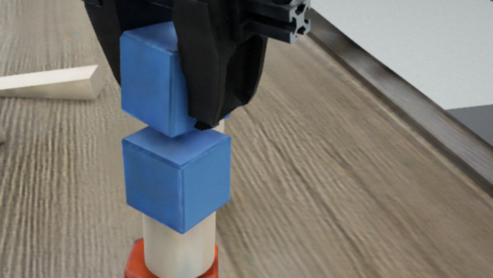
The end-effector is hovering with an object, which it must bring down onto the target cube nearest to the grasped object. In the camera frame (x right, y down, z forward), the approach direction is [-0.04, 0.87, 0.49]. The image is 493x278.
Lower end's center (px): [176, 114]
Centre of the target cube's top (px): [176, 137]
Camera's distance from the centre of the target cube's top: 20.7 cm
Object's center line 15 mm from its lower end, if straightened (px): [175, 76]
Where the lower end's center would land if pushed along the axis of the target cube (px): [176, 127]
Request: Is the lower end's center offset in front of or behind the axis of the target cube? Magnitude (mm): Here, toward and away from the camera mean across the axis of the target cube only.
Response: 8 mm behind
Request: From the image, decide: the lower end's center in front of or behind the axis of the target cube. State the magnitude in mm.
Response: 8 mm behind
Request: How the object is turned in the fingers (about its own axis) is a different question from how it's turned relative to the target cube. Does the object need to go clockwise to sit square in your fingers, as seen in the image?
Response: No
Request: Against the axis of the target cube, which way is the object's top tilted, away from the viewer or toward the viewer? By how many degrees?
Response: 2° away
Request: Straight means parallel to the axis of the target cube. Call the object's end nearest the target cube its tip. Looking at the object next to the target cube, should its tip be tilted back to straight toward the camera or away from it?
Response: Its tip should be tilted back away from the camera.
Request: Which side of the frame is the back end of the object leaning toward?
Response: Right
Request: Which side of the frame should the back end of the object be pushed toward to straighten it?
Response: Left
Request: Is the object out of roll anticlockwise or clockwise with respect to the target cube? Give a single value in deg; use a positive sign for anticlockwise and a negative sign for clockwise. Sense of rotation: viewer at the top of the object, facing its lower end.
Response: -6
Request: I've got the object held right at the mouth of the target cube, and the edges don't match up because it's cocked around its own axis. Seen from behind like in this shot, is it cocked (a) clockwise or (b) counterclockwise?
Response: a
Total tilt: 4°
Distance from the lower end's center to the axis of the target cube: 8 mm
